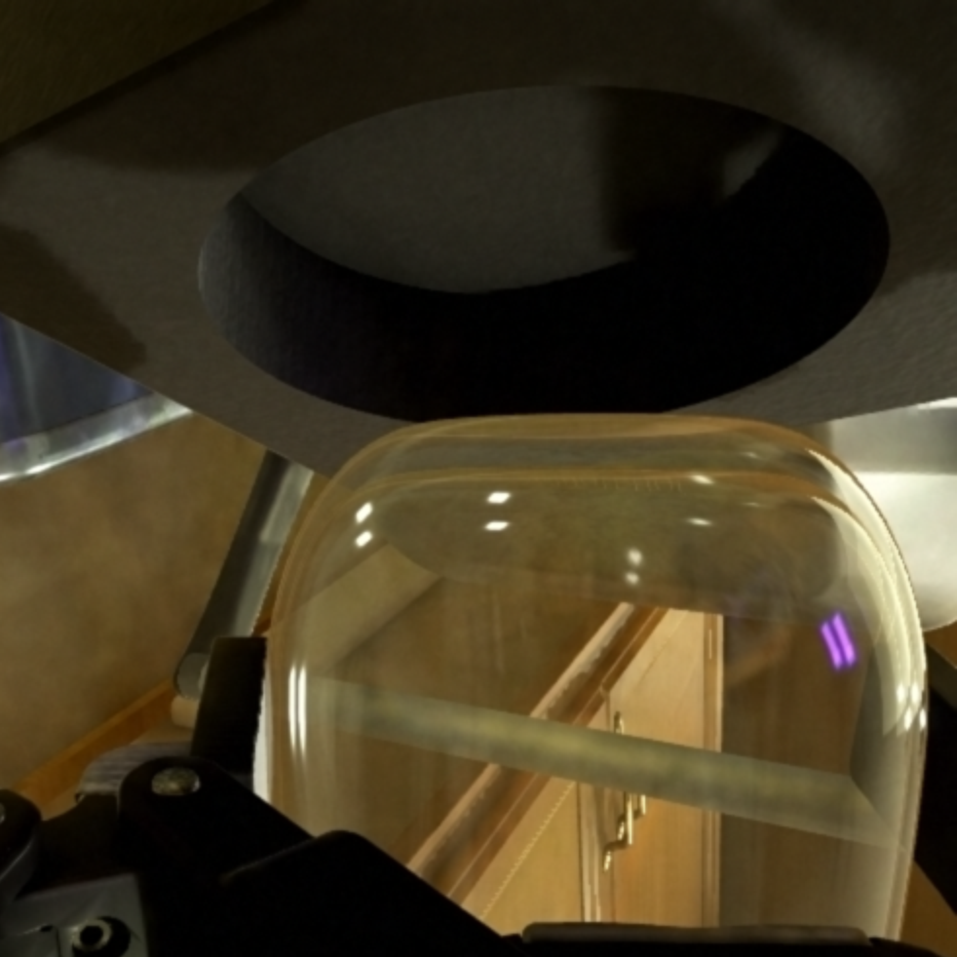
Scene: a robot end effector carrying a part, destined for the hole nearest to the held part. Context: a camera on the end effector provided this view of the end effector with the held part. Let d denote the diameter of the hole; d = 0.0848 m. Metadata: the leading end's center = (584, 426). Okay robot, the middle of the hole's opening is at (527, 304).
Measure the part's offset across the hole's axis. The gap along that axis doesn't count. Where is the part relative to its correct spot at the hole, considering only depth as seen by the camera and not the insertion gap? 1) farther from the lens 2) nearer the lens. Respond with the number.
1

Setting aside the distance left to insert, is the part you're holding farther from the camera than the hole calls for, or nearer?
Farther

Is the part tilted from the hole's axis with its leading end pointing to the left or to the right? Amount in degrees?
right, 2°

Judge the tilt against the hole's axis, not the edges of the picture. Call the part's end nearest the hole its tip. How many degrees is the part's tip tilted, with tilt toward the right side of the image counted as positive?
2°

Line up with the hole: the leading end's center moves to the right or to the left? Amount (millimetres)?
left, 7.3 mm

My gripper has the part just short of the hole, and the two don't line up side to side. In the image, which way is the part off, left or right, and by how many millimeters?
Right, 7.3 mm

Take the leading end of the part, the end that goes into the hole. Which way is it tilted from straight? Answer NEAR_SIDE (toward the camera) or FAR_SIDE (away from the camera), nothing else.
NEAR_SIDE
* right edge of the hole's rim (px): (878, 286)
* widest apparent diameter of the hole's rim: 689 px
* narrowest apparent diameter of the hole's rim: 341 px
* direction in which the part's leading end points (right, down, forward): [0.01, -1.00, -0.10]
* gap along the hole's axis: 14.4 mm
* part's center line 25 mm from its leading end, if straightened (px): (586, 612)
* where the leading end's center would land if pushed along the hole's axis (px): (584, 324)
